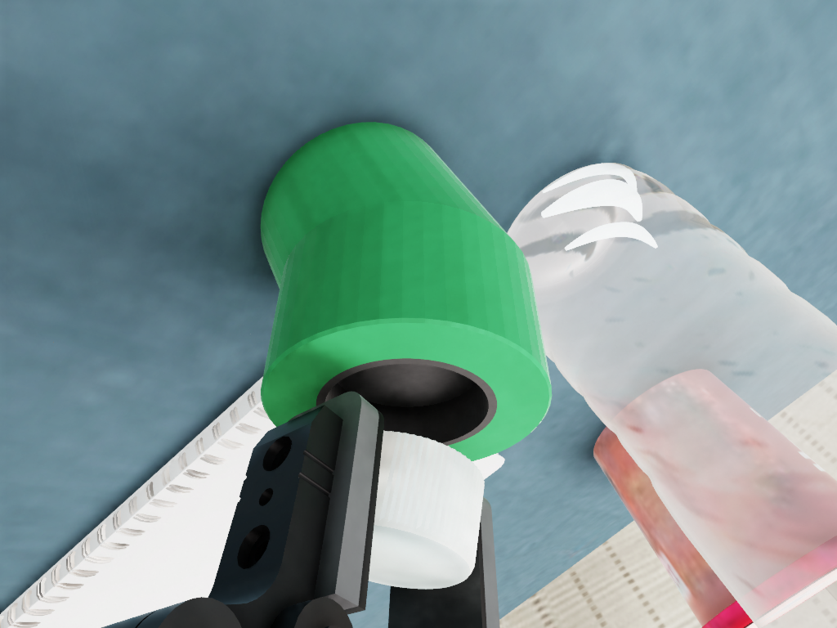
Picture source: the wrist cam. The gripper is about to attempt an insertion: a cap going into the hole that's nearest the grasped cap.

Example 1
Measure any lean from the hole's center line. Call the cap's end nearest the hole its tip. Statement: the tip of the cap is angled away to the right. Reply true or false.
true

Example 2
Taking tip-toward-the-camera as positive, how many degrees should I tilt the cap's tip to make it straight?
2 degrees

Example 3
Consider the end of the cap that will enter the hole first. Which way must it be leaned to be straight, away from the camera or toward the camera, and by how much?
Toward the camera, 2°

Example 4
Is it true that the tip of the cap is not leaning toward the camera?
Yes

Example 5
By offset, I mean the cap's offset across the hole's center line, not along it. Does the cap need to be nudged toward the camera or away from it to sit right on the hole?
Toward it

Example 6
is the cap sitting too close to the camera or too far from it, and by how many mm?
too far from the camera, 3.4 mm

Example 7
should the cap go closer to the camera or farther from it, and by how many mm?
closer to the camera, 3.4 mm
